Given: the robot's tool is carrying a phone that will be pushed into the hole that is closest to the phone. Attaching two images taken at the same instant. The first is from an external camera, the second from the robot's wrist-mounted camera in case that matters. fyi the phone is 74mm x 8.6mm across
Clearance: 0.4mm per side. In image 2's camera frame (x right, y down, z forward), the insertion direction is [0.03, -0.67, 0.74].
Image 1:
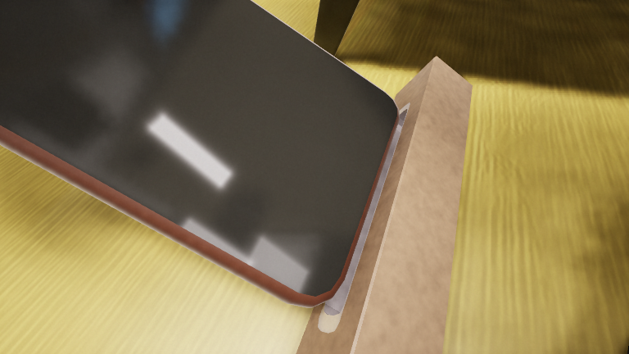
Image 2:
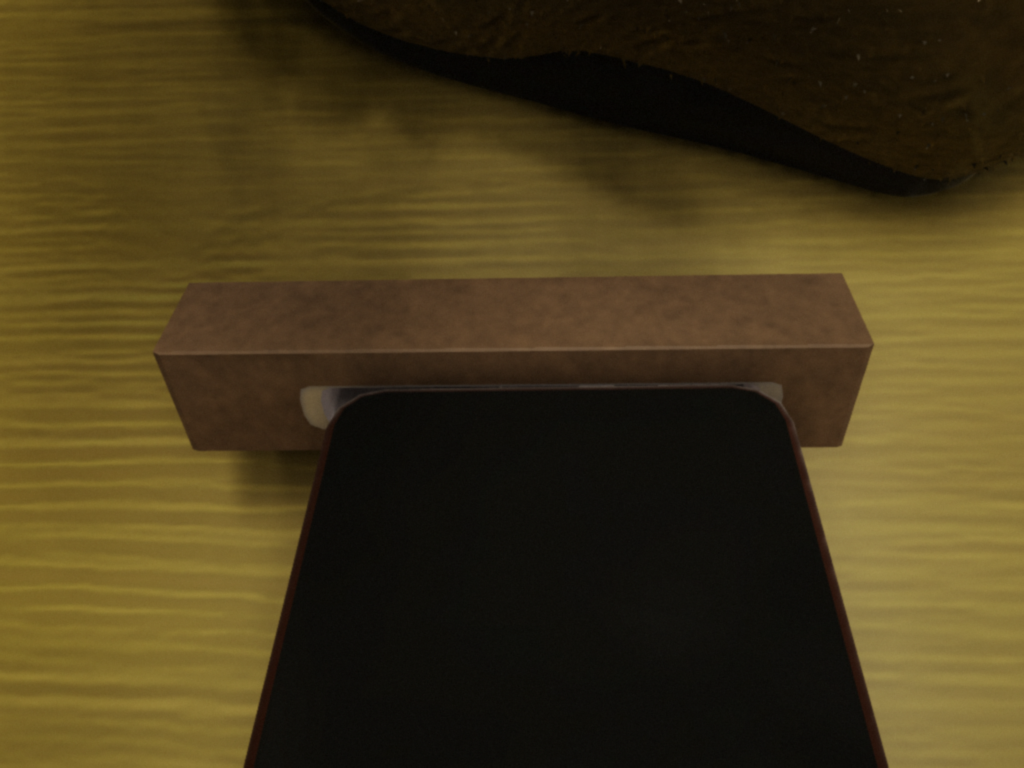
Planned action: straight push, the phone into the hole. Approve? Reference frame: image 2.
No. Swing the phone's rear end 3.3 deg closer to the camera, pivoting on its leading end. Move the phone 3.0 mm left and 3.8 mm farther from the camera. Then push it straight in.
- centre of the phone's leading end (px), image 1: (372, 188)
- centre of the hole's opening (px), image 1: (373, 189)
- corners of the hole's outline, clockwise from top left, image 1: (391, 121), (408, 106), (340, 316), (321, 314)
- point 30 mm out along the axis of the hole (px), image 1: (291, 133)
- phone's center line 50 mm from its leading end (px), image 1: (218, 91)
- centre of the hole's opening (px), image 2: (538, 406)
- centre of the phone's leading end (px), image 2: (556, 399)
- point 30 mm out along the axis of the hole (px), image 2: (537, 548)
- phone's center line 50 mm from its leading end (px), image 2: (559, 688)
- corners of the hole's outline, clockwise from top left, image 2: (317, 388), (763, 384), (755, 424), (327, 427)
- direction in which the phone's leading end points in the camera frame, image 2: [0.03, -0.71, 0.70]
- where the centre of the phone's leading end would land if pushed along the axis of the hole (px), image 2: (556, 389)
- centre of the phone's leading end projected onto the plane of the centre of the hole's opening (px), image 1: (378, 192)
